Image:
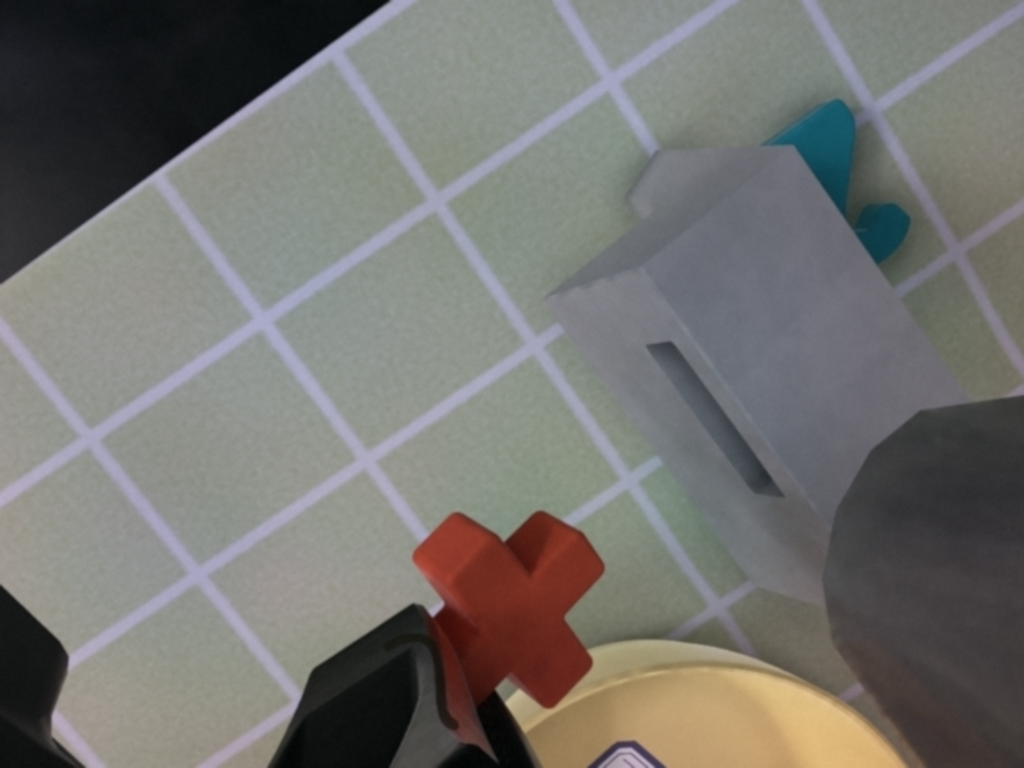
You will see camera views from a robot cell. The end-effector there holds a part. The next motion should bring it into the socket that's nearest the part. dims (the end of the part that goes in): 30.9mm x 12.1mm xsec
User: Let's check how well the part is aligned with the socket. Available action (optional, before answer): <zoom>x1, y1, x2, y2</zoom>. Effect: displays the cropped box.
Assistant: <zoom>420, 200, 970, 750</zoom>
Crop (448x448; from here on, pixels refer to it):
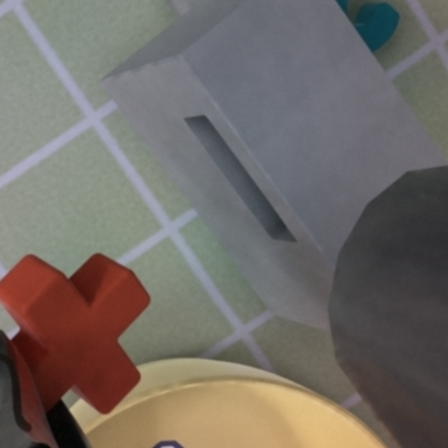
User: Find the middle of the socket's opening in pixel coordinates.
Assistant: [239, 179]
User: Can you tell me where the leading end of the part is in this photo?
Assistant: [126, 273]
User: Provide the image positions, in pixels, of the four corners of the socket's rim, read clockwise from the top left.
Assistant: [182, 118], [205, 114], [299, 243], [270, 238]
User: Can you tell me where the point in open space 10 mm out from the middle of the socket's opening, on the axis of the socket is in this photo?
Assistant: [202, 210]
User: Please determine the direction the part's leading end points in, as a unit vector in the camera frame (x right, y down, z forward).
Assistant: [0.69, -0.67, 0.26]
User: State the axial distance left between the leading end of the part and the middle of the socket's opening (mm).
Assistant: 29.7
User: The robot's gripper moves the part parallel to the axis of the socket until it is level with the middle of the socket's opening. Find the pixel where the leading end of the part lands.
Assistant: [238, 178]
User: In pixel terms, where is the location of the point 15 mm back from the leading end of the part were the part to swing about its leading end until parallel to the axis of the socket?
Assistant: [66, 324]
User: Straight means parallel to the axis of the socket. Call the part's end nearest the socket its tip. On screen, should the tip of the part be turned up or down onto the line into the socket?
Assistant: down
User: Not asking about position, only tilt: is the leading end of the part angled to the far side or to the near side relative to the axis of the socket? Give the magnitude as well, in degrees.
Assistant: 2.8 degrees to the far side
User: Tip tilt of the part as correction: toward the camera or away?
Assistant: As correction, the tip should be tilted 2.8° toward the camera.
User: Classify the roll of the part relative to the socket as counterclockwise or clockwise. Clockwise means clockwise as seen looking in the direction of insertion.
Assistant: clockwise
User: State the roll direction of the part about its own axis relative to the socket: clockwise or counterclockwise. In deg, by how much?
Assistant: 21.6 degrees clockwise
